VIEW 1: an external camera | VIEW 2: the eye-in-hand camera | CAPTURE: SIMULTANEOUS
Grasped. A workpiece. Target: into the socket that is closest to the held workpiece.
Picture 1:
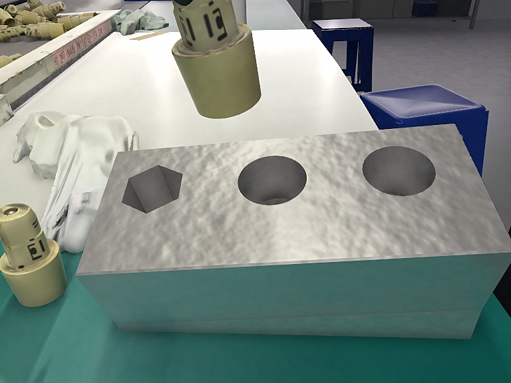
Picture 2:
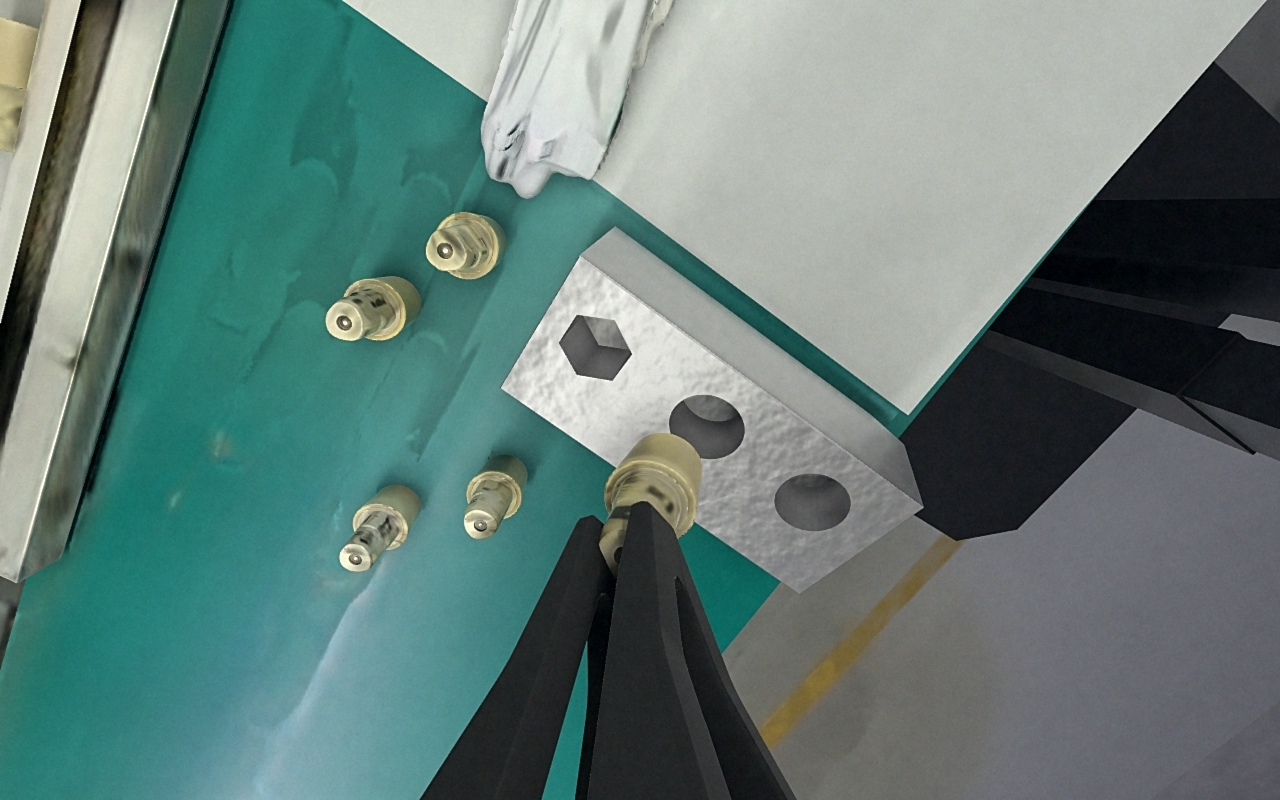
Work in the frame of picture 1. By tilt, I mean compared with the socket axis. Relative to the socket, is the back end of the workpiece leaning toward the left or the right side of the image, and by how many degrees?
Toward the left side, 4.7 degrees
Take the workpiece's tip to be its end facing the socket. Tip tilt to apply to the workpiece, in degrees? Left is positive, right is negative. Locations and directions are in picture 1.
+4.7°
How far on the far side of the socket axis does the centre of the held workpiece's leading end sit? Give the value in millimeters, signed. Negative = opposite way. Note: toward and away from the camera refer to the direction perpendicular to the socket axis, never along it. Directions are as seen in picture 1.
3.4
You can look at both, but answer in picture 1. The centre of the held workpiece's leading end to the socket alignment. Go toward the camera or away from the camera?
toward
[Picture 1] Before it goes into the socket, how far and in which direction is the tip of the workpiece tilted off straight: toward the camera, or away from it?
7.3° toward the camera
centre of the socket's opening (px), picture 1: [271, 179]
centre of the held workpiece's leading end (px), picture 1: [229, 101]
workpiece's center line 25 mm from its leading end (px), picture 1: [204, 18]
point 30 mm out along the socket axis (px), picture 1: [262, 110]
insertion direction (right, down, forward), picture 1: [0.12, 0.67, 0.74]
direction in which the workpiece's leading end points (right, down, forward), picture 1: [0.22, 0.74, 0.64]
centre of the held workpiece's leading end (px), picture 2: [665, 466]
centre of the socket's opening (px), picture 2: [706, 427]
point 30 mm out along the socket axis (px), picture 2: [692, 484]
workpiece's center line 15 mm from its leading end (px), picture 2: [653, 494]
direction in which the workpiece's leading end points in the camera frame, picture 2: [0.24, -0.34, 0.91]
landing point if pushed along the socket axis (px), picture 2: [685, 405]
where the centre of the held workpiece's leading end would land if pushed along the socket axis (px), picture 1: [244, 176]
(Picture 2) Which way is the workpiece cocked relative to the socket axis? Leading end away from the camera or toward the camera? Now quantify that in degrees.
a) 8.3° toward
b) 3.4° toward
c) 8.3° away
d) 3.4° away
c
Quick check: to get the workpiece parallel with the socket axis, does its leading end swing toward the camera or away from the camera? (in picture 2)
toward
